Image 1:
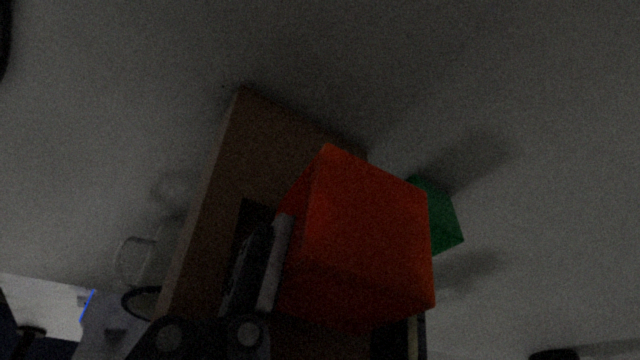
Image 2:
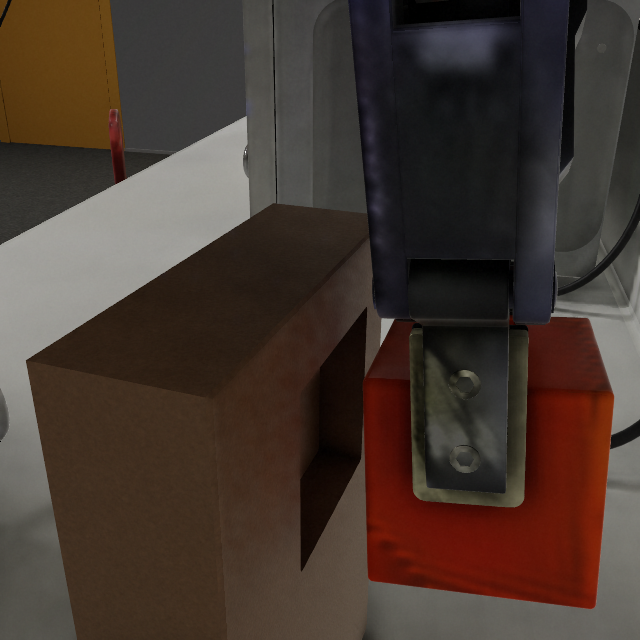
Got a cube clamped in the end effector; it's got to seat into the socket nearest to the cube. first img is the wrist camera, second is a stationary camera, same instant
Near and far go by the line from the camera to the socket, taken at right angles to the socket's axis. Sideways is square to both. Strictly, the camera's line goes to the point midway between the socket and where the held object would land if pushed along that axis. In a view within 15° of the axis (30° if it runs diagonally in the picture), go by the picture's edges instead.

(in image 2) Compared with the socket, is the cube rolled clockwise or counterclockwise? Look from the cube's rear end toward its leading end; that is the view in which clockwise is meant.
Clockwise
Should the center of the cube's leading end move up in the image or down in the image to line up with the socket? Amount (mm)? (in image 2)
Down, 1.7 mm
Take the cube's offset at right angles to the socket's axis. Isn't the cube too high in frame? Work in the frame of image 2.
Yes
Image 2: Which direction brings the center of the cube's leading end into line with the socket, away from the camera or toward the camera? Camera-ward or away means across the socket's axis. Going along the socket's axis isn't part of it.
Away
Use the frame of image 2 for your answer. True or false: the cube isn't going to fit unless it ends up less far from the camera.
False
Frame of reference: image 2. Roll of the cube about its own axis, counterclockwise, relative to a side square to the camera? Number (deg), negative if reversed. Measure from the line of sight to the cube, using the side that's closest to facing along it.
27
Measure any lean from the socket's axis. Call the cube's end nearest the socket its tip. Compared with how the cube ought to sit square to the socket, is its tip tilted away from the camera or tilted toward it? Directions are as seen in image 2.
Toward it
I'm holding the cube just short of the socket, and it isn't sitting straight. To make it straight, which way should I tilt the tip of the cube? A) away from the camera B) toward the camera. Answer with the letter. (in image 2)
A
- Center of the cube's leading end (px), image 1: x=315, y=265
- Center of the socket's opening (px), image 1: x=282, y=257
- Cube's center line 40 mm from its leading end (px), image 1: x=363, y=228
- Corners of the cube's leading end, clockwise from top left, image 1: x=278, y=202, x=363, y=238, x=356, y=338, x=249, y=302
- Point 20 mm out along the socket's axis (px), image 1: x=303, y=239
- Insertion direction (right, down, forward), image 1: [-0.56, 0.56, 0.62]
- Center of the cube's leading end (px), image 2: x=383, y=435
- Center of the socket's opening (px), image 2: x=335, y=431
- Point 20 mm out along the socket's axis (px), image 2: x=407, y=447
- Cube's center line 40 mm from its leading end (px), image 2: x=551, y=448
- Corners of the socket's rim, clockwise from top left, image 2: x=367, y=305, x=361, y=459, x=300, y=574, x=300, y=393
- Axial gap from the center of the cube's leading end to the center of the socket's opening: 15.4 mm
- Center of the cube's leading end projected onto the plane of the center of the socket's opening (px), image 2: x=324, y=423
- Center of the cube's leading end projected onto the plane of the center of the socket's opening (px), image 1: x=297, y=278
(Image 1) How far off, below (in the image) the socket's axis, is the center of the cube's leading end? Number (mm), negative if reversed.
12.6
